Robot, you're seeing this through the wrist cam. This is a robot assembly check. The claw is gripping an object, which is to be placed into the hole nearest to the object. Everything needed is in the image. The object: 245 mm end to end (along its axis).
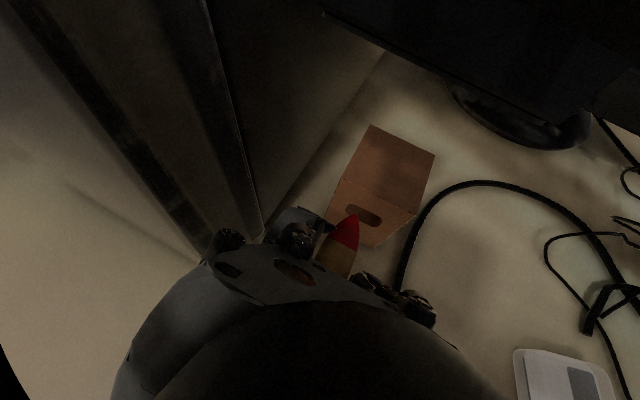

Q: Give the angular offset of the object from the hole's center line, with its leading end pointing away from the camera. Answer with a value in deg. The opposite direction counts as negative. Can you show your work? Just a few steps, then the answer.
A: Leading end at (355, 214)
30 mm back along its center line: (337, 253)
If it were straight, that would be at (338, 252)
The difference has a component of 1.7 px away from the camera
At about 0.51 px/mm, that's 1.7 / 0.51 = 3.3 mm
Its tail end leans asin(3.3 / 30) = 6° that way, so its leading end points toward the camera
=> -6

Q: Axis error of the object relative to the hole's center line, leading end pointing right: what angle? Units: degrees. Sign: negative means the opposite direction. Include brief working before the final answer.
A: Leading end at (355, 214)
30 mm back along its center line: (337, 253)
If it were straight, that would be at (338, 252)
The difference has a component of 0.1 px left
At about 1.56 px/mm, that's 0.1 / 1.56 = 0.1 mm
Its tail end leans asin(0.1 / 30) = 0° that way
=> 0

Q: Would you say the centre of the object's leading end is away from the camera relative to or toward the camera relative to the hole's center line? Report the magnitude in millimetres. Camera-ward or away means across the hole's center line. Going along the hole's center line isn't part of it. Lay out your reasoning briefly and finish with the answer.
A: Leading end at (355, 214), hole at (363, 215)
Gap along the axis ≈ 12.4 mm
Pushed straight in, it lands at (361, 201)
Its miss has a component of 12.6 px toward the camera
Scale that way ≈ 0.68 px/mm
Offset = 12.6 / 0.68 = 18.5 mm
=> Toward, 18.5 mm

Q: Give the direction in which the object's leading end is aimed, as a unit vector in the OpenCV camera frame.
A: [0.44, -0.81, 0.37]

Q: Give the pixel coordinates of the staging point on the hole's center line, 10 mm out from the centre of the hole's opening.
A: (358, 226)
